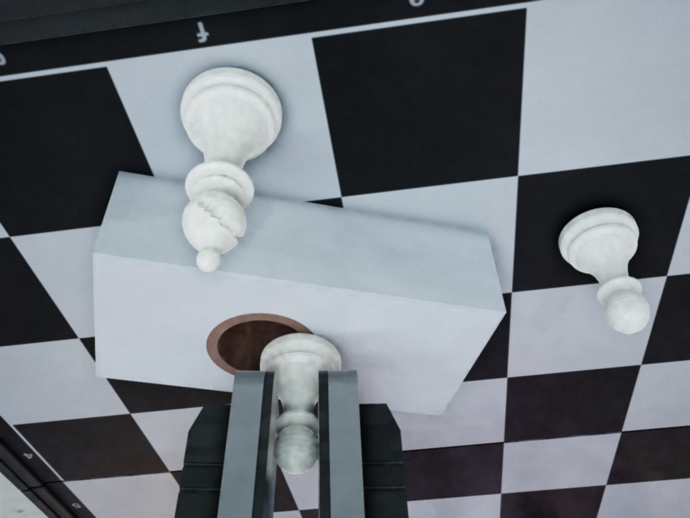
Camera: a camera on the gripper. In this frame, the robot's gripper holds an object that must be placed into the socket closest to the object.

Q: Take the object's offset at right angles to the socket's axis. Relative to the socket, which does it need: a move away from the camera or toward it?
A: toward
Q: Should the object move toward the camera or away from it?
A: toward
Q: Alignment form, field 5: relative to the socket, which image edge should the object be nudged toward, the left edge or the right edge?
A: Left edge
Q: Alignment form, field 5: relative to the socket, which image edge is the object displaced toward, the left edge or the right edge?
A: Right edge
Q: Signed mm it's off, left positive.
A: -7.7 mm
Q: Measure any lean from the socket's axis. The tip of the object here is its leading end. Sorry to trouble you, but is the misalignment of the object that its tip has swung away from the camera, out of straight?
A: Yes
